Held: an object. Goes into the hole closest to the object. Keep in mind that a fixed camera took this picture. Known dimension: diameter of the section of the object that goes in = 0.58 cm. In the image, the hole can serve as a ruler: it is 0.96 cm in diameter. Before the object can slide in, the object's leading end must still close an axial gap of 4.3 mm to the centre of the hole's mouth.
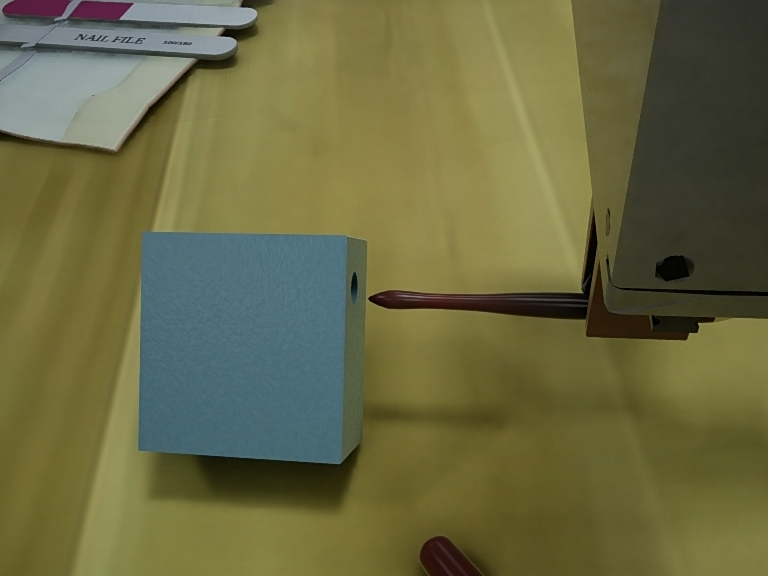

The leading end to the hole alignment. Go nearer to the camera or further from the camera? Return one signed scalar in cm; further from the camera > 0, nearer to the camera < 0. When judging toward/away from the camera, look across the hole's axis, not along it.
0.1
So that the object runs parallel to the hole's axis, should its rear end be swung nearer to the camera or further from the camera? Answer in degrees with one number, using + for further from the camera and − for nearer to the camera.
-2
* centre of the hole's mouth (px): (354, 288)
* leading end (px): (367, 298)
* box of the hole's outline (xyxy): [350, 271, 357, 304]
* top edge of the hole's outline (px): (354, 271)
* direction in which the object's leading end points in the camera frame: [-0.99, -0.03, 0.13]
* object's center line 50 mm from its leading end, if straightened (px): (539, 304)
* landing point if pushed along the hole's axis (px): (353, 298)
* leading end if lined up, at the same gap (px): (368, 288)
